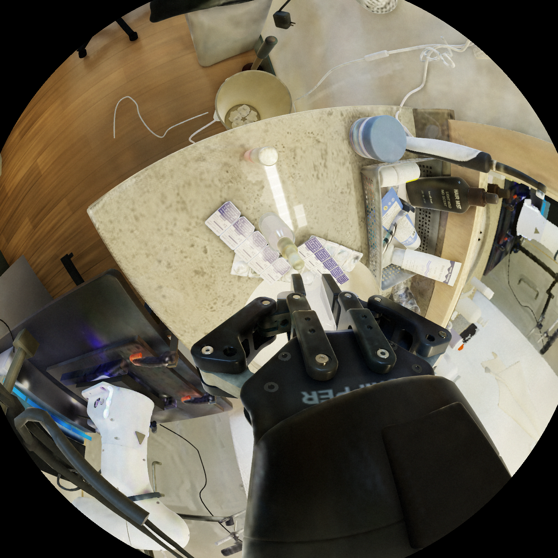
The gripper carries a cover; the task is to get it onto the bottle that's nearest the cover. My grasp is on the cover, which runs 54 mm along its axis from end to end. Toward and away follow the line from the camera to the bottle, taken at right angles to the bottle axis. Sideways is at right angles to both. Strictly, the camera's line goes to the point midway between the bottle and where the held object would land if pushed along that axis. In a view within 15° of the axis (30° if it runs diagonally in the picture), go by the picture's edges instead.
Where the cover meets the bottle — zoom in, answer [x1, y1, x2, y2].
[260, 230, 360, 330]
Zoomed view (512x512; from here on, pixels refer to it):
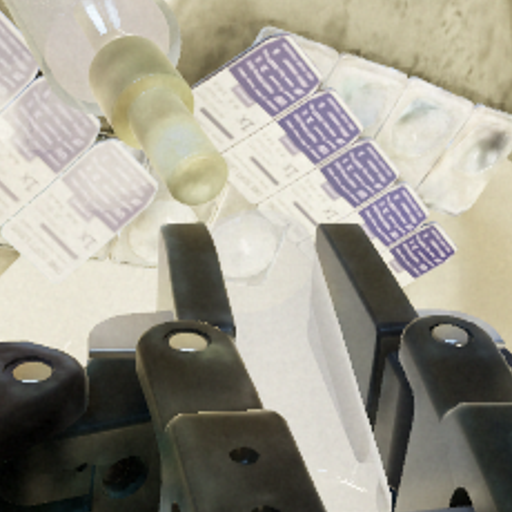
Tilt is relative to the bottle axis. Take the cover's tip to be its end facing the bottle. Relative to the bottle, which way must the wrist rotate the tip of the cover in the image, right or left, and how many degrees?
Left, 11.6 degrees
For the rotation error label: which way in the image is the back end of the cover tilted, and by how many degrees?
Left, 11.6°
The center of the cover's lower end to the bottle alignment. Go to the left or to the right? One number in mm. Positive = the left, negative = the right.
-0.5
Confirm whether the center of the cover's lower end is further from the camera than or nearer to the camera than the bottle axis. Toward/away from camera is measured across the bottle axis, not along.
Nearer
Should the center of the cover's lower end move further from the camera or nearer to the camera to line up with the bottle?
Further
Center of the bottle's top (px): [200, 180]
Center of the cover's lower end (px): [251, 262]
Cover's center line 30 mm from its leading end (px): [284, 391]
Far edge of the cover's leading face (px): [278, 305]
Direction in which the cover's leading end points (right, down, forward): [-0.05, -0.60, 0.80]
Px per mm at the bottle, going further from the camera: 4.3
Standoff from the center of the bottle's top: 29.9 mm
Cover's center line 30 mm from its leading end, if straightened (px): [327, 379]
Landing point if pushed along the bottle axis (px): [191, 172]
